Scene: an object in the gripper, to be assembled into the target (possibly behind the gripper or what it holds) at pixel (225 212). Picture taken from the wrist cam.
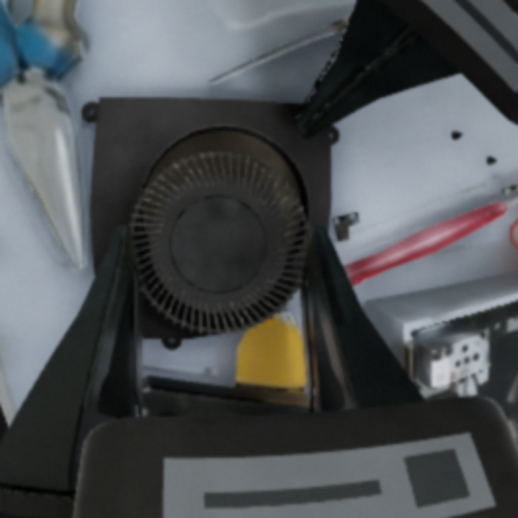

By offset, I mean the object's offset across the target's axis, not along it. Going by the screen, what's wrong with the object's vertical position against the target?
It's low
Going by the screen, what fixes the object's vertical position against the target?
Bring it higher
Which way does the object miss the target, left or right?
left
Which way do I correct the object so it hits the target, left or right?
right
